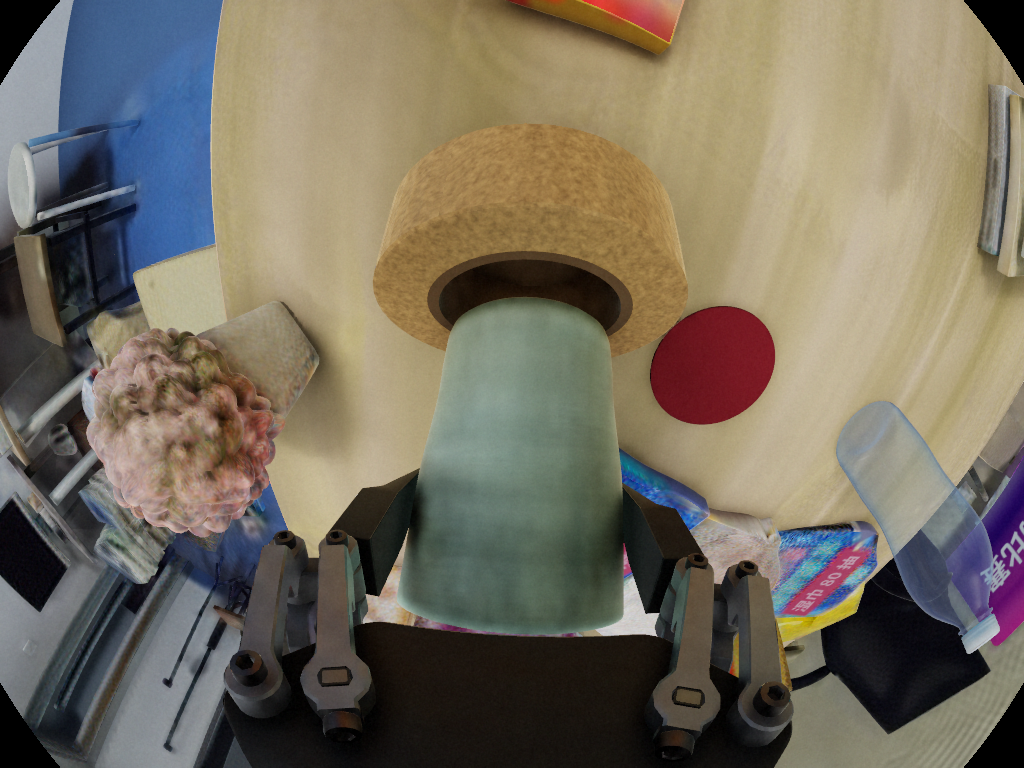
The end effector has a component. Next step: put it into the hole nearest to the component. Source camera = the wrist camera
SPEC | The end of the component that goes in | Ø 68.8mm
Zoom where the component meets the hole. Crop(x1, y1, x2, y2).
crop(170, 30, 780, 640)
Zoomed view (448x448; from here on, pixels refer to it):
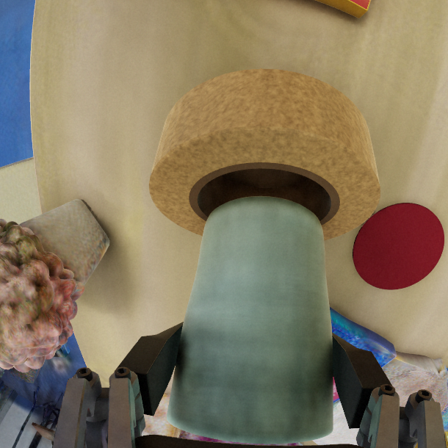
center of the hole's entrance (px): (264, 207)
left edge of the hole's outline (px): (198, 205)
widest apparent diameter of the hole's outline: 134 px
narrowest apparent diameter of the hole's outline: 64 px
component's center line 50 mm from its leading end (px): (258, 311)
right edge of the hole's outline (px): (329, 210)
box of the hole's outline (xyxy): [197, 168, 331, 233]
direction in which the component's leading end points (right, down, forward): [0.07, -0.92, 0.38]
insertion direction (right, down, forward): [0.05, -0.95, 0.31]
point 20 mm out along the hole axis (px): (262, 242)
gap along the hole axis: 2.7 mm
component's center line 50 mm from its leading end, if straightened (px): (260, 312)
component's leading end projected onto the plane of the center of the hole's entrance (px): (264, 220)
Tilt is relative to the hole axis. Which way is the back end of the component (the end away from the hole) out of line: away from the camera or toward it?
Toward it
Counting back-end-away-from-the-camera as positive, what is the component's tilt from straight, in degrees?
-4 degrees
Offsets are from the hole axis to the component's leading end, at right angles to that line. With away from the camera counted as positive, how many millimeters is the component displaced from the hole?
16.8 mm
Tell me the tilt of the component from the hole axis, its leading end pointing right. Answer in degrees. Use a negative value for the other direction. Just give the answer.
1
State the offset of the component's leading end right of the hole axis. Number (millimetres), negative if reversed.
0.3
